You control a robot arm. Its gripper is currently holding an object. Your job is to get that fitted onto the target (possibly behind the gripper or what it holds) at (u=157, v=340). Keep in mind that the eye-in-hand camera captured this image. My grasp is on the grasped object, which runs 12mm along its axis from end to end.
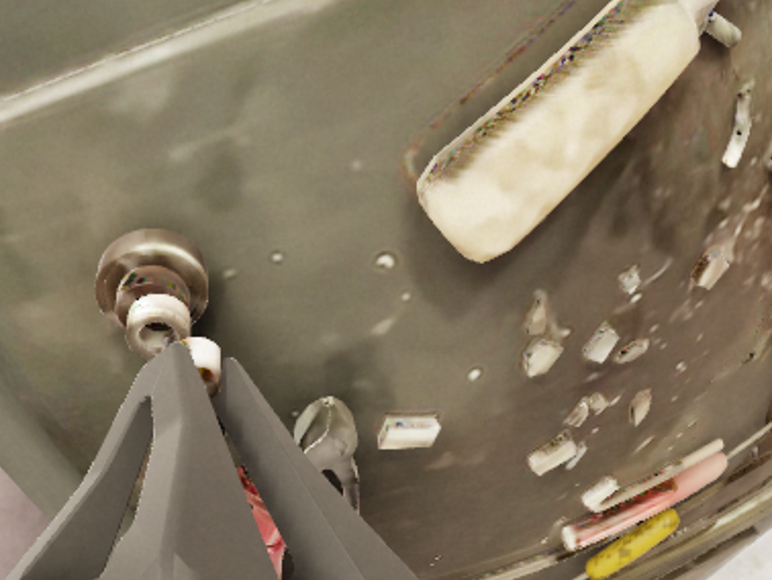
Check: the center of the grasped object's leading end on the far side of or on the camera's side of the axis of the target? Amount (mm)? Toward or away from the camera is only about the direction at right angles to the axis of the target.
0.7 mm to the camera's side
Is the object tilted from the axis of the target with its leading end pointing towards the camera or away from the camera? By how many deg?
10° towards
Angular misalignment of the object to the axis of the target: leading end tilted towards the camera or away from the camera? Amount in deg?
10° towards
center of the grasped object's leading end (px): (196, 349)
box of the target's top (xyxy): [125, 314, 190, 363]
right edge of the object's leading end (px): (221, 351)
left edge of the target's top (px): (124, 338)
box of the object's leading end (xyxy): [173, 334, 220, 363]
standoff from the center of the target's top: 3.7 mm
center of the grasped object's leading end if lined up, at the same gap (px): (156, 350)
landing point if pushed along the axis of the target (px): (197, 339)
